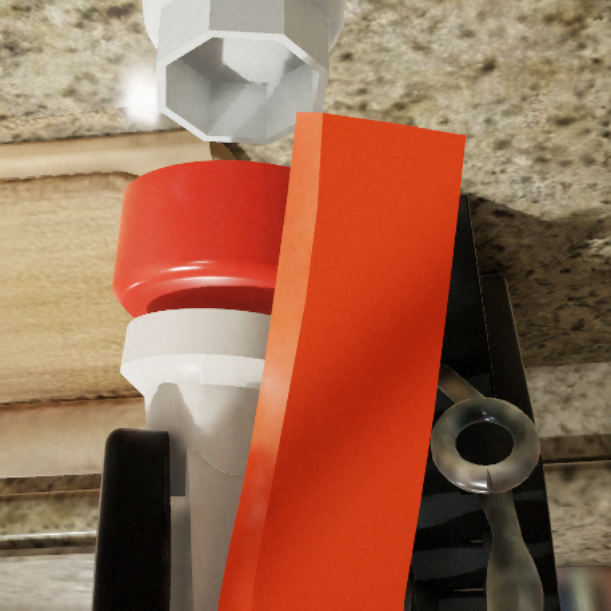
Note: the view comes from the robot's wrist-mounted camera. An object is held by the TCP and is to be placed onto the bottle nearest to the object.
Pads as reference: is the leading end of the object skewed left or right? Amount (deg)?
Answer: right, 1°

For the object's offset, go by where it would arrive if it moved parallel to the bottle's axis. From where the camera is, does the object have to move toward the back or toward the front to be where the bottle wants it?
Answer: front

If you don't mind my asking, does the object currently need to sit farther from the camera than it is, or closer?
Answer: closer

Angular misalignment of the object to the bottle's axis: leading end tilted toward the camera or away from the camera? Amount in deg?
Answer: toward, 12°

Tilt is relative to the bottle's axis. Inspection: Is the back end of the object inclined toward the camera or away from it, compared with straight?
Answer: The back end is inclined 12° away from the camera.

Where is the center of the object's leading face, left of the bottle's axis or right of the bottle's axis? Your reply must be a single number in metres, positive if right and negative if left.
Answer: 0.0003

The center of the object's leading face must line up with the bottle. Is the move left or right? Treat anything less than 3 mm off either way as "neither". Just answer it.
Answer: neither

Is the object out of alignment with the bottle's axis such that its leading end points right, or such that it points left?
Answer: right

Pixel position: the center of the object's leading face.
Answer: (239, 209)

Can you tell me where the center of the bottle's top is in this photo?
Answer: (241, 90)

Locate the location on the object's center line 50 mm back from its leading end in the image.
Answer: (216, 602)

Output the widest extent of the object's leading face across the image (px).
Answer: 236 px

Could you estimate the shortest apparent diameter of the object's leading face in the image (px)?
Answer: 88 px

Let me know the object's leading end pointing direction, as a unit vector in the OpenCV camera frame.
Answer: [0.05, -0.88, 0.47]

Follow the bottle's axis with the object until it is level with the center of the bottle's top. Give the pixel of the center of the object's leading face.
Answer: (243, 99)

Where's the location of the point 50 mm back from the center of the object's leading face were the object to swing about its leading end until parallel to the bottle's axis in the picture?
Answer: (229, 586)
